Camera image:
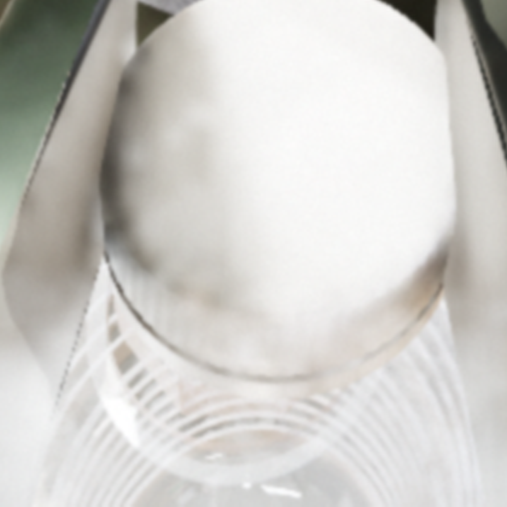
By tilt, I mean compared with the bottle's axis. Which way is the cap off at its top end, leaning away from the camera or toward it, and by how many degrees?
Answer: Away from the camera, 5°
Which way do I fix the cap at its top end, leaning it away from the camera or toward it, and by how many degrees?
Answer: Toward the camera, 5°
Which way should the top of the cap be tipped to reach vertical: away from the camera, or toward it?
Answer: toward
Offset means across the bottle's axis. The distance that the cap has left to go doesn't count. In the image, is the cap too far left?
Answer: No
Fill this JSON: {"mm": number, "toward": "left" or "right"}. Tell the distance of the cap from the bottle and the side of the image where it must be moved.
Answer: {"mm": 3.5, "toward": "left"}
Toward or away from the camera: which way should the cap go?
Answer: Away from the camera
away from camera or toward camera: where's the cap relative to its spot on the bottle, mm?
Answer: toward camera, 2.1 mm
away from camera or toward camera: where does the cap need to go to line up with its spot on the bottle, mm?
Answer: away from camera, 2.1 mm
